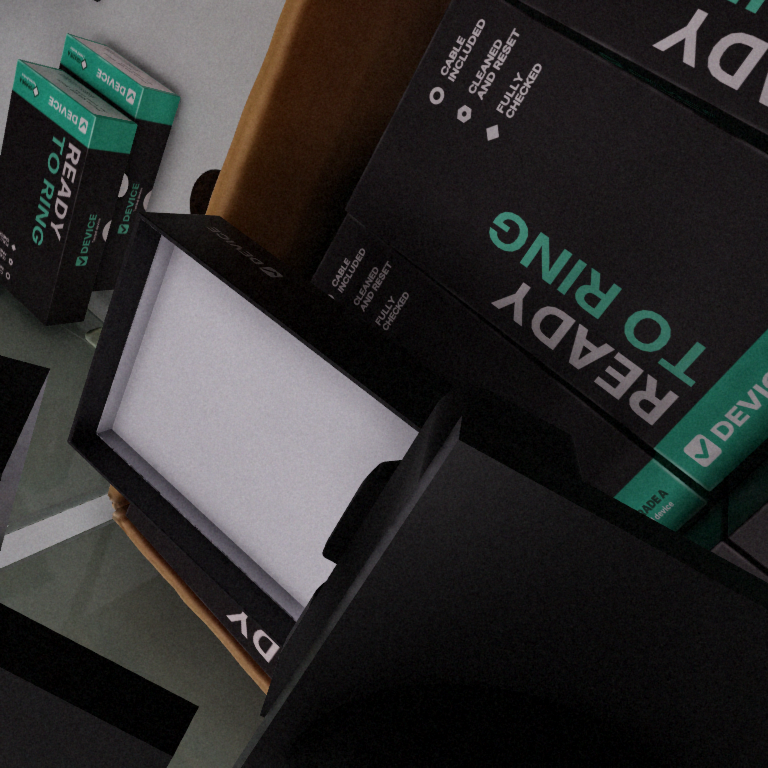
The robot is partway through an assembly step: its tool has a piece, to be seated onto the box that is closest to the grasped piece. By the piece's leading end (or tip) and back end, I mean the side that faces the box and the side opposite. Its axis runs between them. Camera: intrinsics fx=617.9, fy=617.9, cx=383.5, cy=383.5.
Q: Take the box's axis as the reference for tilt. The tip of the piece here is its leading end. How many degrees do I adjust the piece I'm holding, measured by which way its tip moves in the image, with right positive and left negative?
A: 2°
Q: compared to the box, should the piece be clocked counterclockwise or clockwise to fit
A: clockwise
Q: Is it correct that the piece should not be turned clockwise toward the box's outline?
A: No
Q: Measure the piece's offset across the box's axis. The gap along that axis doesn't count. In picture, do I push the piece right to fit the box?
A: Yes
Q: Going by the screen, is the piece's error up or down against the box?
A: The error is up on the screen.
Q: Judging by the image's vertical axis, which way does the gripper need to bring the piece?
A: Down
